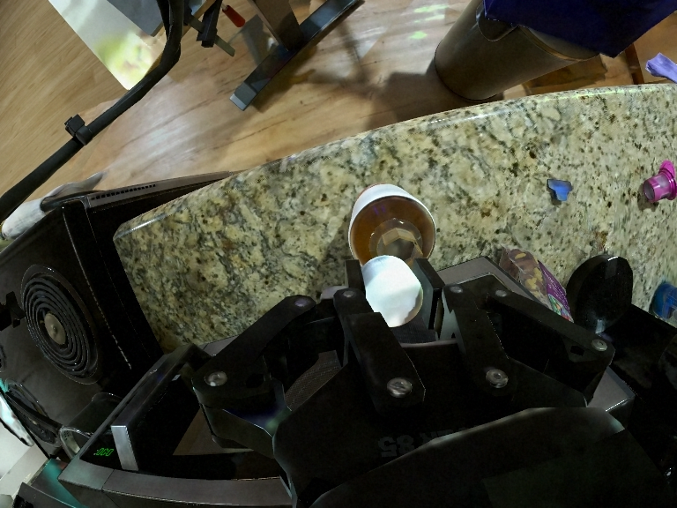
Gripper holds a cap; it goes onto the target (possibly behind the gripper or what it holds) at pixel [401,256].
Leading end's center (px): (384, 282)
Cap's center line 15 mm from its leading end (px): (389, 294)
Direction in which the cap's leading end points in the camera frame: [-0.02, -0.31, 0.95]
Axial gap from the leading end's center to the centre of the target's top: 14 mm
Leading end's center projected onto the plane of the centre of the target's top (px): (382, 273)
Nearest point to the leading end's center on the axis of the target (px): (404, 264)

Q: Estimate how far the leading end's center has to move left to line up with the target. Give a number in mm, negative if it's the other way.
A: -13

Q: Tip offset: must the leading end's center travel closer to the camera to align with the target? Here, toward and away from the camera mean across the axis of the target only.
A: Yes

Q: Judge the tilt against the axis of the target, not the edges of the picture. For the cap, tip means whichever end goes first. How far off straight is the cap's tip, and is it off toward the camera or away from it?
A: 3°, toward the camera

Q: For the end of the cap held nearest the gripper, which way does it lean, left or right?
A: right

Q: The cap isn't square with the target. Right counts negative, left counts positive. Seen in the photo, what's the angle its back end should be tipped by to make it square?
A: 4°
